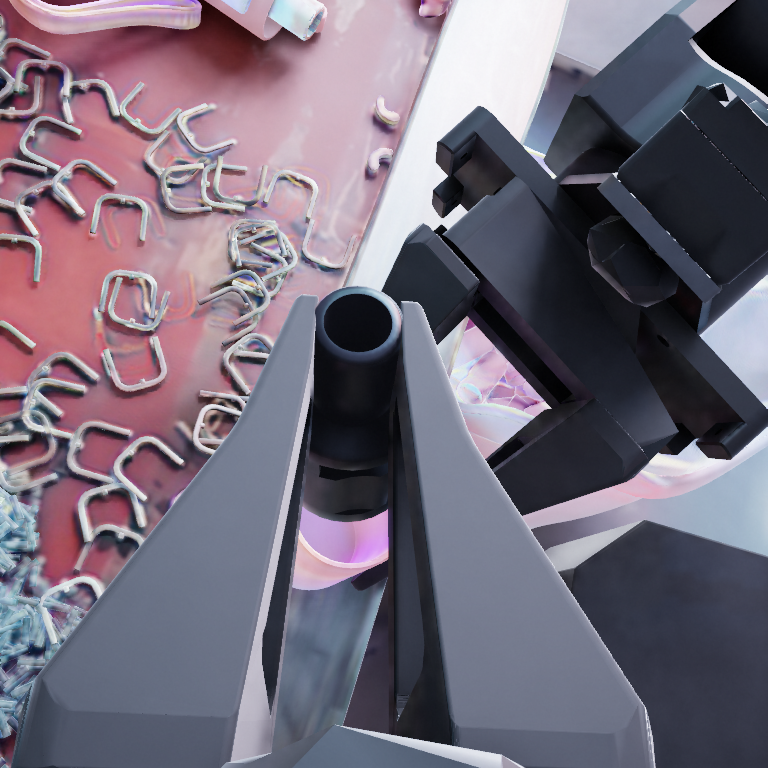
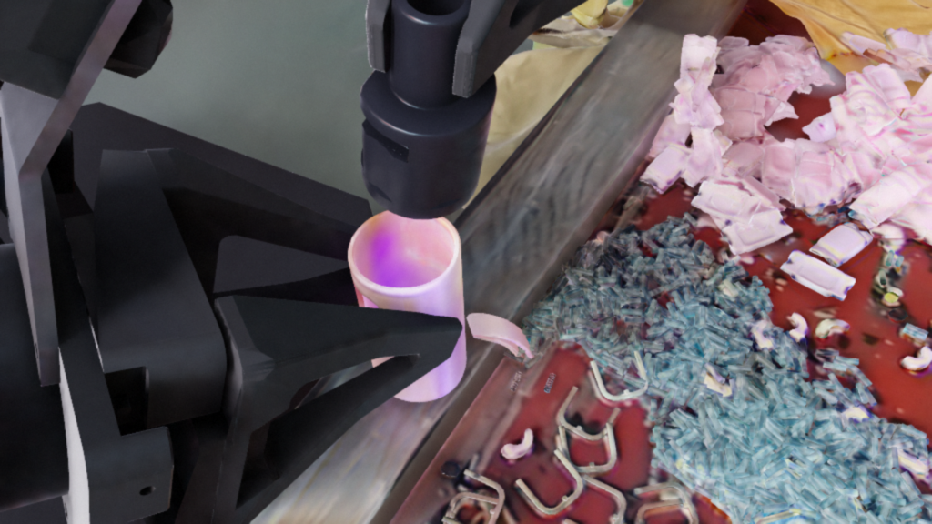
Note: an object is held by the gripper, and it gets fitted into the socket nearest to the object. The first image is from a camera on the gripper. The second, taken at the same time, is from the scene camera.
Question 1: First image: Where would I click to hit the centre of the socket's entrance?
(351, 504)

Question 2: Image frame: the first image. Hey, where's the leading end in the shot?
(346, 459)

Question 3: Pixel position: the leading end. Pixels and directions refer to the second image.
(420, 171)

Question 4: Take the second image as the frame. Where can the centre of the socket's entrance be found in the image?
(404, 247)

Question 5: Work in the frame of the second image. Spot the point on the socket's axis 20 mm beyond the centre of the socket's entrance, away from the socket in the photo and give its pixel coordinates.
(396, 194)

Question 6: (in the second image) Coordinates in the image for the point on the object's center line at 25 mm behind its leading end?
(426, 100)

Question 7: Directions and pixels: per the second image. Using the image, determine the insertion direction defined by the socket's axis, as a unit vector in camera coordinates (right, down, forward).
[0.03, 0.64, 0.77]

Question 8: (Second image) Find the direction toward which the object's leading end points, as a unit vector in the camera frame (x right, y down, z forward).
[-0.10, 0.46, 0.88]

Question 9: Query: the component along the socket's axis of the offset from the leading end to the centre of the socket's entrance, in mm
32.6

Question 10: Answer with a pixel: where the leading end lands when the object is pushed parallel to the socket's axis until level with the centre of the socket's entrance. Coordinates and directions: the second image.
(430, 261)

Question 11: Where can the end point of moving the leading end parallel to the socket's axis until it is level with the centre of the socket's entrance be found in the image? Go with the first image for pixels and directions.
(317, 489)

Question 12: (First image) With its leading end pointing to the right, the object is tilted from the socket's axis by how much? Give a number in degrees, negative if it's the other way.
+10

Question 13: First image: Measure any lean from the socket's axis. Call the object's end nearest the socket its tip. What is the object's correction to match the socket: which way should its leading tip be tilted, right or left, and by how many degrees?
Left, 10 degrees

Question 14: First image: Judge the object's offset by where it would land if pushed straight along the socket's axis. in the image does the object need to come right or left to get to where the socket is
right

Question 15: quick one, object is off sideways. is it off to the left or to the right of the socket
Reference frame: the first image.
to the left

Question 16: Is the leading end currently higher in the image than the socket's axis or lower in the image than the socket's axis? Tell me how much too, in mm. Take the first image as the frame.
3.3 mm higher

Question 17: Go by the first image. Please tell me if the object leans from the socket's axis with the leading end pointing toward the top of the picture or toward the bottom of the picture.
Down
